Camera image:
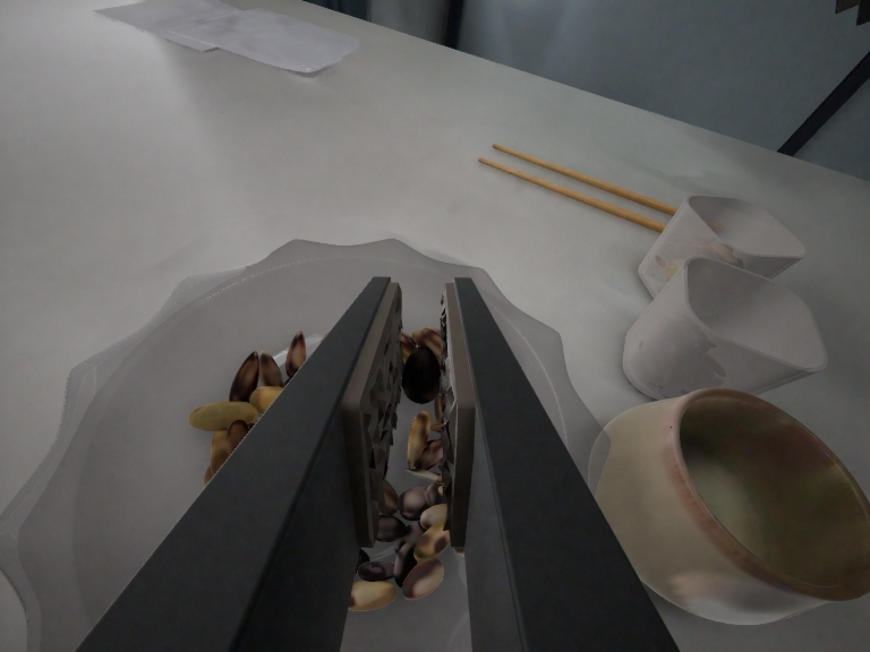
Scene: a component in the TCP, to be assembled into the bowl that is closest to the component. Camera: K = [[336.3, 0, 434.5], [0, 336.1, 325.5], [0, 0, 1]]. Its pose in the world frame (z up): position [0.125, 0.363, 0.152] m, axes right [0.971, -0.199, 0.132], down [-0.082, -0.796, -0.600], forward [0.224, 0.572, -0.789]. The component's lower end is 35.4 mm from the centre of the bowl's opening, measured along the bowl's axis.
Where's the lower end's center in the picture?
(422, 374)
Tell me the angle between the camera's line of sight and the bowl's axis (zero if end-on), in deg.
24°
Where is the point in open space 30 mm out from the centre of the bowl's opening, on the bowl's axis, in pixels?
(345, 360)
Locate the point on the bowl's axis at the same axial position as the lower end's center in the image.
(343, 349)
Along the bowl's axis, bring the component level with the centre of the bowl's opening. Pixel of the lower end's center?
(411, 425)
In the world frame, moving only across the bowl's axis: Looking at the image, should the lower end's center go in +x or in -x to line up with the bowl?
-x
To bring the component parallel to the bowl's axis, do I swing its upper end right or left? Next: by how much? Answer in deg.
right, 5°
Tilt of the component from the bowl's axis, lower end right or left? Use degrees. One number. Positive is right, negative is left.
5
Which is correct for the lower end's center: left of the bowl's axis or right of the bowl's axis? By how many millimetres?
right, 20 mm
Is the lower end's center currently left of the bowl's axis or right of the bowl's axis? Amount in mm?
right, 20 mm
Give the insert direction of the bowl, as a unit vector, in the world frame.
[0.00, 0.00, -1.00]
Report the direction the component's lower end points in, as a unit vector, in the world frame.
[0.13, 0.39, -0.91]
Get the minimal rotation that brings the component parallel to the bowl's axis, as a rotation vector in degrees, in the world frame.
[-23, 8, 0]
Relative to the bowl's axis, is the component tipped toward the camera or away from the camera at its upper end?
toward
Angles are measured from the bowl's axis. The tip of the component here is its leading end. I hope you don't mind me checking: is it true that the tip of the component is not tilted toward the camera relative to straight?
Yes
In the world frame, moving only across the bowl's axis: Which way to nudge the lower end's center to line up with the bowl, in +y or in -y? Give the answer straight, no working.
+y
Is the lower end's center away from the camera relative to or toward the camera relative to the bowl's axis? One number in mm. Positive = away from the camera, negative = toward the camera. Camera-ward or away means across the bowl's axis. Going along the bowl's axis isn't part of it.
-7
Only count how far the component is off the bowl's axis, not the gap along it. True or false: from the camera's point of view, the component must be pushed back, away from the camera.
True
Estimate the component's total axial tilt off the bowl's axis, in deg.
24°
